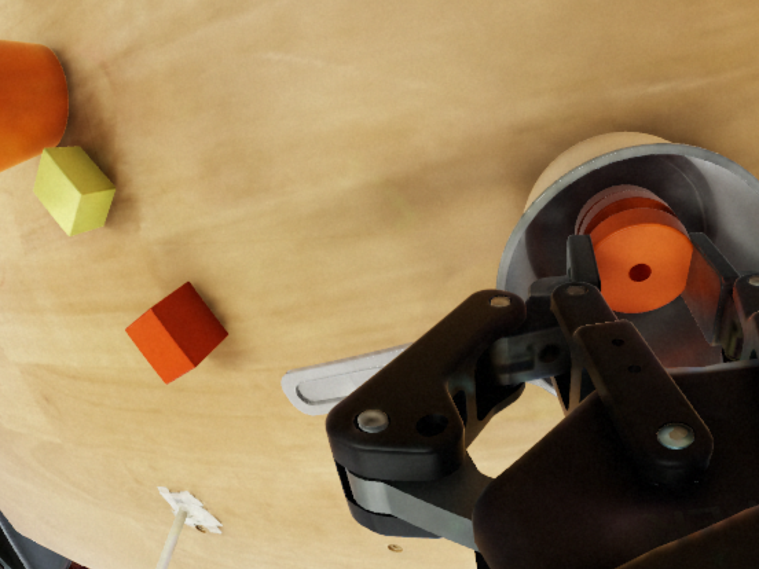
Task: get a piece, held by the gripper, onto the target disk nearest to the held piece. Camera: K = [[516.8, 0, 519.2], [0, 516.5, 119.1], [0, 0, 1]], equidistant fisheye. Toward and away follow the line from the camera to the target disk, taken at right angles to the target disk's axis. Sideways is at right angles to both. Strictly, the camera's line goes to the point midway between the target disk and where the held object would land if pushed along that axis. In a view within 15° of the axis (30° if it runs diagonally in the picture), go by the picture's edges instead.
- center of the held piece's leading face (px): [636, 253]
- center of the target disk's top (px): [633, 249]
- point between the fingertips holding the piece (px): [635, 260]
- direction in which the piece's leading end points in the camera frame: [0.03, -0.36, 0.93]
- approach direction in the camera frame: [0.03, -0.13, 0.99]
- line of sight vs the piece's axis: 37.9°
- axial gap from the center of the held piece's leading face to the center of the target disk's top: 4.7 mm
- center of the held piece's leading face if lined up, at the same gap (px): [636, 254]
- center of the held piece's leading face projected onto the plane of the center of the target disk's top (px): [633, 248]
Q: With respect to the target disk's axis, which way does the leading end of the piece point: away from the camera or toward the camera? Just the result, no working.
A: toward
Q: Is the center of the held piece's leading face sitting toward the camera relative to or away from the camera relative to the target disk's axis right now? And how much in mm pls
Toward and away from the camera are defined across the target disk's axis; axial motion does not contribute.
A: toward, 0.2 mm
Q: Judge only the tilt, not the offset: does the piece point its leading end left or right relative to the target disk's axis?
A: right
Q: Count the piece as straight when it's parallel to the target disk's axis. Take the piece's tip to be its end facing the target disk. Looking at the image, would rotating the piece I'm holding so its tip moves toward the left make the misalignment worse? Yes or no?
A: No
